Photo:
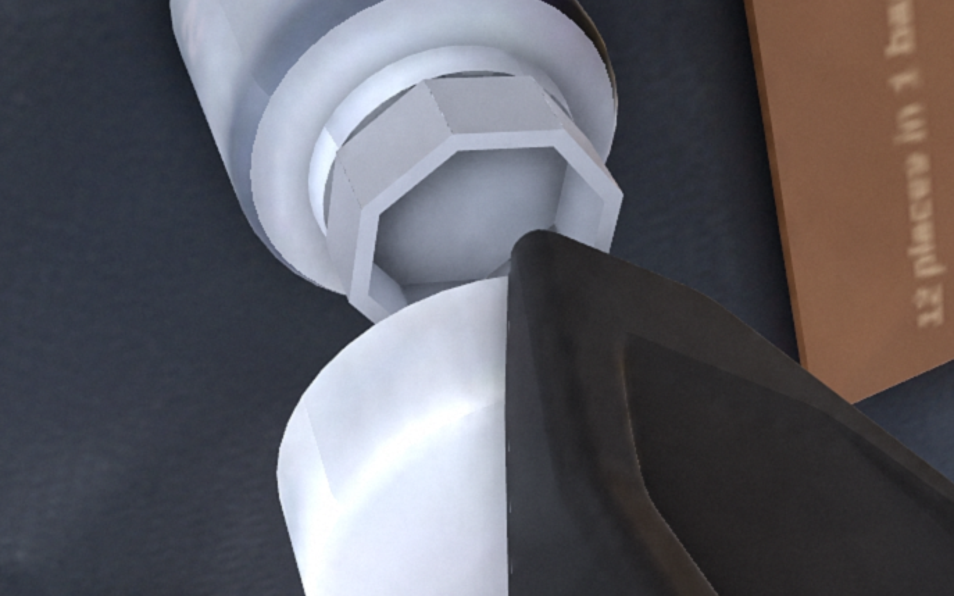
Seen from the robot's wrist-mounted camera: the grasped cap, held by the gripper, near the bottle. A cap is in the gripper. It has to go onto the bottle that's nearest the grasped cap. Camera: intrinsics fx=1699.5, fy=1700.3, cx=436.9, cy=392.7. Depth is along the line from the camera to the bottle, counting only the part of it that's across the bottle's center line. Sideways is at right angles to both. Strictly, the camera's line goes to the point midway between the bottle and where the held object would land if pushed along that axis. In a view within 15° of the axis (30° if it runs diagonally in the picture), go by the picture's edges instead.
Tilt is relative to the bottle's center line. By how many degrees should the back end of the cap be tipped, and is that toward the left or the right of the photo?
2°, toward the right.
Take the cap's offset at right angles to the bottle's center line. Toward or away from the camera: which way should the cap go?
Away from the camera
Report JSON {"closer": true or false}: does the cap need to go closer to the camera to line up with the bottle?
{"closer": false}
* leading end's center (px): (487, 428)
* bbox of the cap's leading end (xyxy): [272, 258, 690, 574]
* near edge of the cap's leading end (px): (411, 283)
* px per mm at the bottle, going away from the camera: 10.0
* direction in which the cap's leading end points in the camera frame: [-0.25, -0.67, 0.70]
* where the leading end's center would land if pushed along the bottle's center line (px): (389, 214)
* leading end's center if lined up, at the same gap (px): (594, 458)
